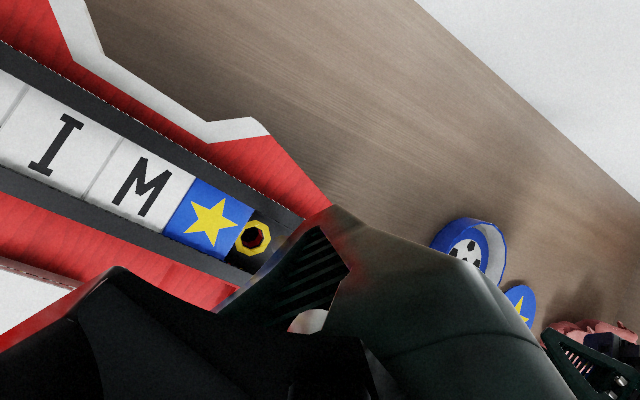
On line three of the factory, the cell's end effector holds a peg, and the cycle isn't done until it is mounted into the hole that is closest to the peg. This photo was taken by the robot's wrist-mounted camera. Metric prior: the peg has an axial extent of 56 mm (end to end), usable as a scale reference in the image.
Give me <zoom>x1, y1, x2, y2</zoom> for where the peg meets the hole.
<zoom>220, 180, 320, 280</zoom>
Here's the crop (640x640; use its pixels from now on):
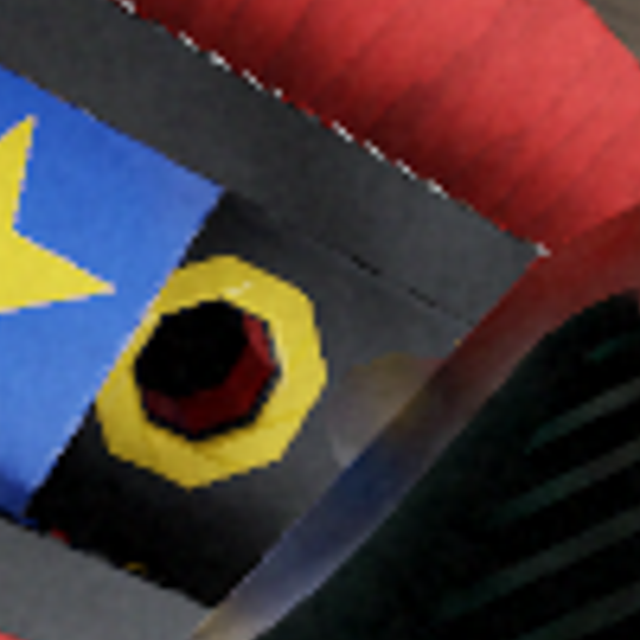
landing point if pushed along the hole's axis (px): [327, 367]
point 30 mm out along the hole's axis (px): [309, 509]
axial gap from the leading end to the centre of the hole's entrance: 0.012 m
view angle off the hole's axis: 22°

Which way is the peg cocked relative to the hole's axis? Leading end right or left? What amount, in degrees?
Hard to tell from this view: probably between 12° left and 24° right. I'd look again from closer, or from another side.

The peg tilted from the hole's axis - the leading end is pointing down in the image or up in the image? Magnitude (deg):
Hard to tell from this view: somewhere between 7° up and 29° down. I'd look again from closer, or from another side.
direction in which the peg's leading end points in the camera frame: [-0.47, 0.07, 0.88]
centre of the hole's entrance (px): [209, 372]
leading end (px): [371, 415]
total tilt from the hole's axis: 15°
